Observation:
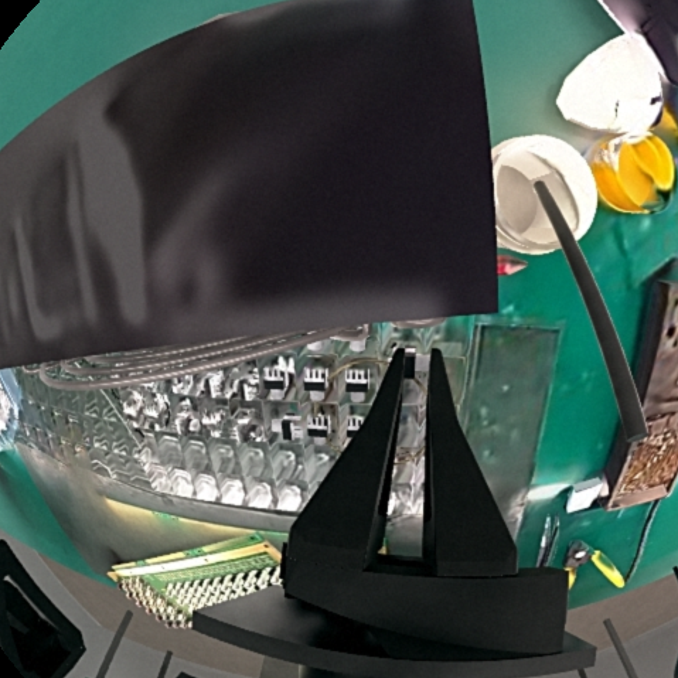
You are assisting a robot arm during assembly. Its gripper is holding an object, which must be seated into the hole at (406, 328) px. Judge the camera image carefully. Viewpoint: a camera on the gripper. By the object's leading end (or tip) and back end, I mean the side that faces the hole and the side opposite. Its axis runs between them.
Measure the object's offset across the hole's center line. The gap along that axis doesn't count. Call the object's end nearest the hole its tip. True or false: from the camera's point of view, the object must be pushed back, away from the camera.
False

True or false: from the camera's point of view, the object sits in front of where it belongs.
False

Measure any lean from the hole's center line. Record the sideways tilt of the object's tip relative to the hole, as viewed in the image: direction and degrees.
Right, 6°

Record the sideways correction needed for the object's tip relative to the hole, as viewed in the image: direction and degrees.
Left, 6°

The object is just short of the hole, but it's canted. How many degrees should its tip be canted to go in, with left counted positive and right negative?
+6°
